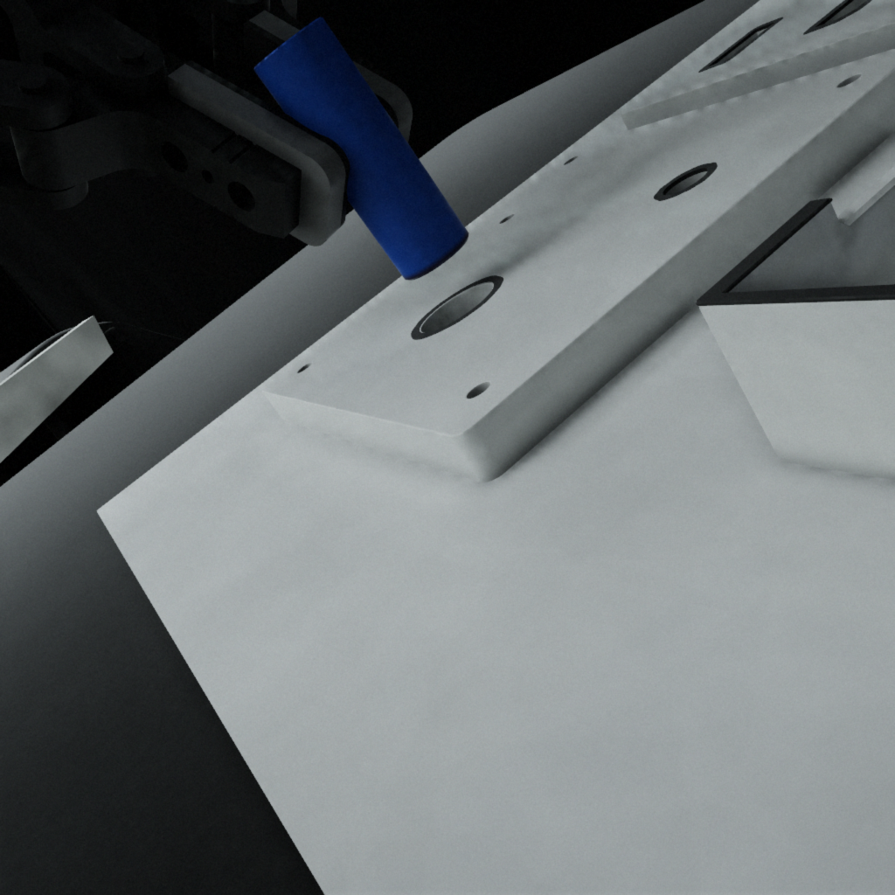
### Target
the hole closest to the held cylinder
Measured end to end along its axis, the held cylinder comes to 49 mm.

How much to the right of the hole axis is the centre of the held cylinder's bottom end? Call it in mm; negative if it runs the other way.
2.2
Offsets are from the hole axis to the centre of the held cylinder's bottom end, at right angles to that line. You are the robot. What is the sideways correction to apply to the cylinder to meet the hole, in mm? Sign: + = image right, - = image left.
-2.2 mm
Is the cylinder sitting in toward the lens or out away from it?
out
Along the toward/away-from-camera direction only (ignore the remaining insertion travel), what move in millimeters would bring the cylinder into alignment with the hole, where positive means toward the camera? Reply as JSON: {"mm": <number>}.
{"mm": 7.2}
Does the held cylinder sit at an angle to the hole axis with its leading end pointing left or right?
right
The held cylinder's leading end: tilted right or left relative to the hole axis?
right
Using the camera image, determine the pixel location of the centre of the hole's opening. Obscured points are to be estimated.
(456, 307)
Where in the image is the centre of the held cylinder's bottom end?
(437, 257)
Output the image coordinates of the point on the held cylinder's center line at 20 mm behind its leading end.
(379, 174)
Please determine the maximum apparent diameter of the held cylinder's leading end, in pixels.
79 px
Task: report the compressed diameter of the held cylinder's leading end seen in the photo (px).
16 px
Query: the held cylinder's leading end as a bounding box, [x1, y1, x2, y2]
[405, 233, 470, 281]
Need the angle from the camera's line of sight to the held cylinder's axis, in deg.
78 degrees
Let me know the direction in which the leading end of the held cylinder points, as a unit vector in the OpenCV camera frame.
[0.57, 0.74, 0.36]
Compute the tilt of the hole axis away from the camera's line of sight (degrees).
76 degrees
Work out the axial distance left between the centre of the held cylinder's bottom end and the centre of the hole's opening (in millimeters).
9.0 mm
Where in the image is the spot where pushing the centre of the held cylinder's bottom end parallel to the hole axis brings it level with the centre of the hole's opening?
(460, 294)
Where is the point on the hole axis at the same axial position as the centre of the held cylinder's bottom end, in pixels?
(432, 269)
